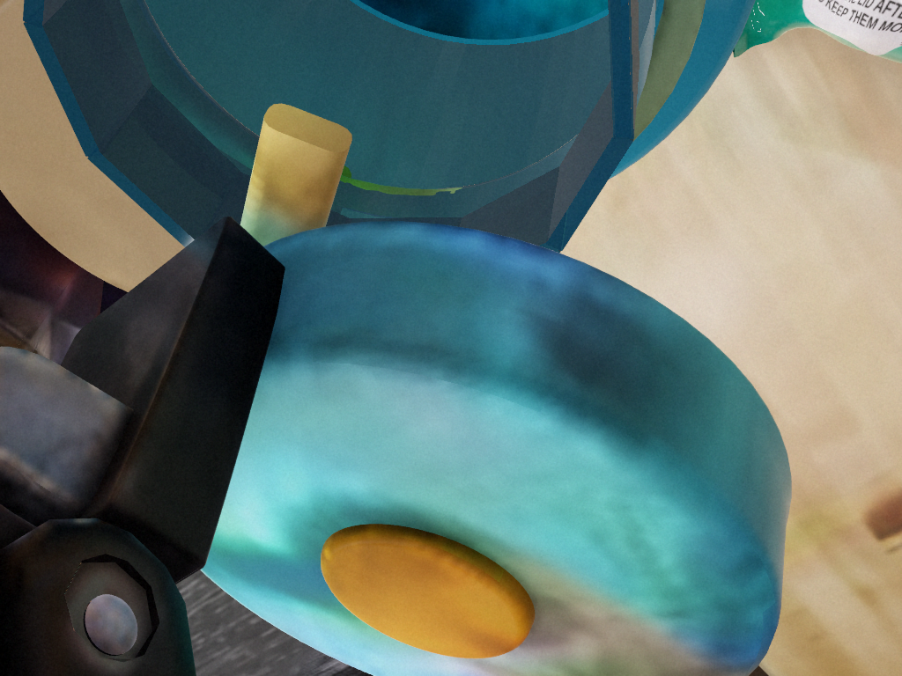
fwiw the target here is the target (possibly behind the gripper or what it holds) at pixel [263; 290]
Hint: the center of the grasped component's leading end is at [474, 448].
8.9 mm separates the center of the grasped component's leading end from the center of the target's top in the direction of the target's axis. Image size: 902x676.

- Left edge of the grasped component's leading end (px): [192, 337]
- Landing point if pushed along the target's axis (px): [485, 391]
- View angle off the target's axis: 46 degrees
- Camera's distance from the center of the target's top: 11.6 cm
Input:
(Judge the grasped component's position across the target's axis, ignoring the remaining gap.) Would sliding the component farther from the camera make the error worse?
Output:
Yes
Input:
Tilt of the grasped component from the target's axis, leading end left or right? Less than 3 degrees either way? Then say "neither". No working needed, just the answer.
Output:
Right
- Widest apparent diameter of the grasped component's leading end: 619 px
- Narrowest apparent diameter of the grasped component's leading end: 357 px
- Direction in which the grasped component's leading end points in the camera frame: [0.27, -0.72, 0.64]
